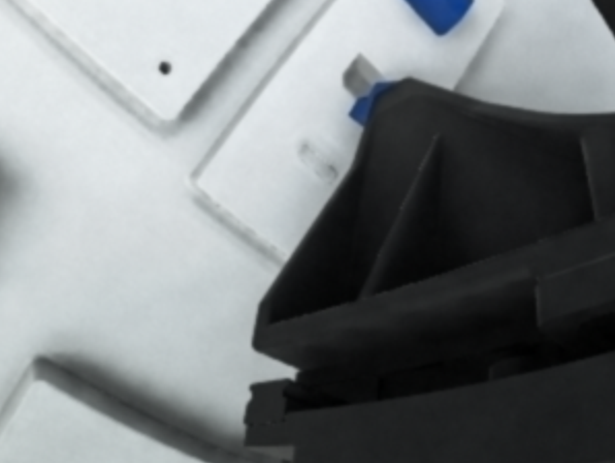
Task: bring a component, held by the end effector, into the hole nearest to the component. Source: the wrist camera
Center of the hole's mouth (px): x=371, y=88
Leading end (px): x=373, y=119
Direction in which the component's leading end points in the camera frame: [-0.63, -0.03, 0.78]
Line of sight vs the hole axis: 33°
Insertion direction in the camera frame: [-0.58, -0.03, 0.82]
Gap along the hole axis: 1.6 mm
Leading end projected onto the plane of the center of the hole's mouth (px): x=370, y=119
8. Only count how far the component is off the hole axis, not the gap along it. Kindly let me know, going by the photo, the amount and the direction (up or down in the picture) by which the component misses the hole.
Down, 9.3 mm
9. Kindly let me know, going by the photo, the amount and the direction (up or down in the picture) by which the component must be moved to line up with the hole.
Up, 9.3 mm
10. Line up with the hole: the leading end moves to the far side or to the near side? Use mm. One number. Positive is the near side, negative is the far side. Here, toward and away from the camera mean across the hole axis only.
-0.6
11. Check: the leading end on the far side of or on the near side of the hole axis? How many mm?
Near side, 0.6 mm
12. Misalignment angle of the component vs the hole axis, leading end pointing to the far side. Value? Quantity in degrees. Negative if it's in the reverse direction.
-4
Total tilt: 4°
